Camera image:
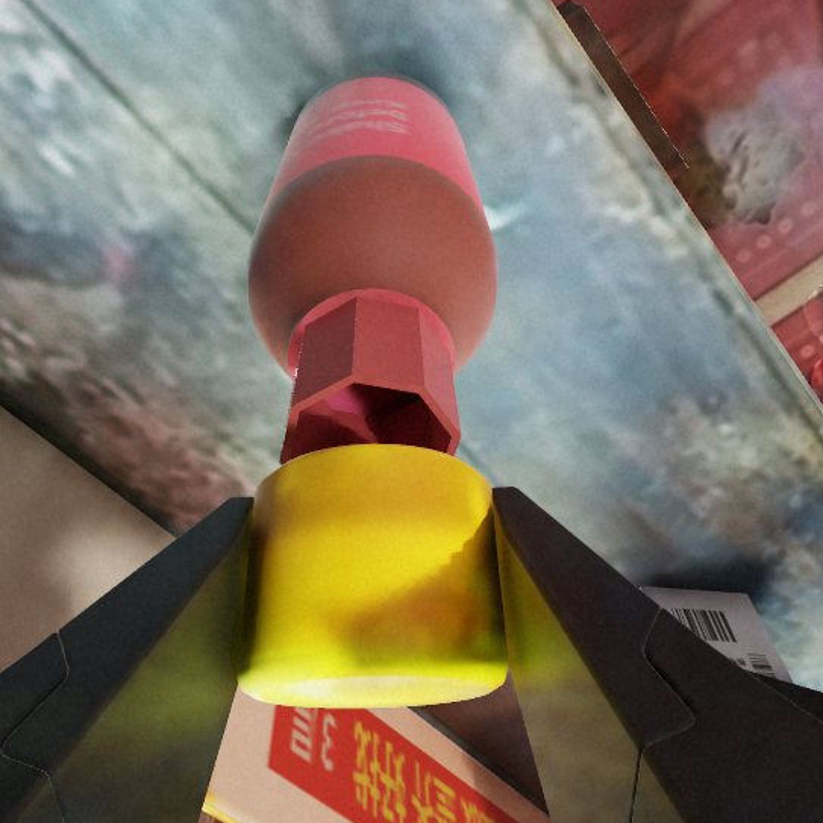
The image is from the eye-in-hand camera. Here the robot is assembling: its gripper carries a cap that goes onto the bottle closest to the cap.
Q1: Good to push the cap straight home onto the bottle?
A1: No. Tilt the cap's tail end 26 degrees toward the camera, pivoting on its leading end. Then guide it straight on.
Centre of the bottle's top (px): [369, 449]
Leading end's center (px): [374, 484]
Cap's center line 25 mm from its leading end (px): [373, 680]
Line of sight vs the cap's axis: 70 degrees
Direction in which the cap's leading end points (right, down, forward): [-0.03, -0.79, 0.61]
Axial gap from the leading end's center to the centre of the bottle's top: 8 mm
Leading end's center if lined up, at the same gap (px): [369, 485]
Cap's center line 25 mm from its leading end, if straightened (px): [372, 641]
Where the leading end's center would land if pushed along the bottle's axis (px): [374, 448]
